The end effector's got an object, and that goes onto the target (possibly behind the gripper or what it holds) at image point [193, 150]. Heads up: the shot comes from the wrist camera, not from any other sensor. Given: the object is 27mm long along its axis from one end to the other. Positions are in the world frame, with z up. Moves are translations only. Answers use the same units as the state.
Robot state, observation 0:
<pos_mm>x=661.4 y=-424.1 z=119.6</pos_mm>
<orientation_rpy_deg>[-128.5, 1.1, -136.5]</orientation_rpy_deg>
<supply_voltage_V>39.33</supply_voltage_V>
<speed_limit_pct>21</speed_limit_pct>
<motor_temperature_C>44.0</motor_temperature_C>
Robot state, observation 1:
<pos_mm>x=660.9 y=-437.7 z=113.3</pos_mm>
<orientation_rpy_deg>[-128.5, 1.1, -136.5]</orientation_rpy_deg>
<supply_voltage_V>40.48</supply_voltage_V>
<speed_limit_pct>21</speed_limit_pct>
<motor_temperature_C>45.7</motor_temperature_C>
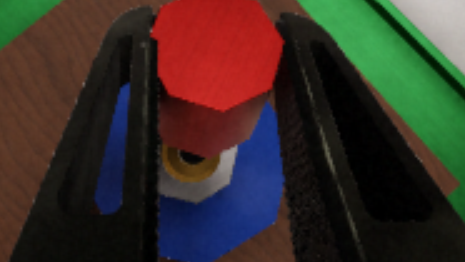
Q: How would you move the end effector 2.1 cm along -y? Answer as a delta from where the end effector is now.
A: x=0.0 y=-21.0 z=0.0
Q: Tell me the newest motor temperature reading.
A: 45.7 C
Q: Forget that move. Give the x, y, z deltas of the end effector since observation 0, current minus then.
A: x=-0.5 y=-13.6 z=-6.3
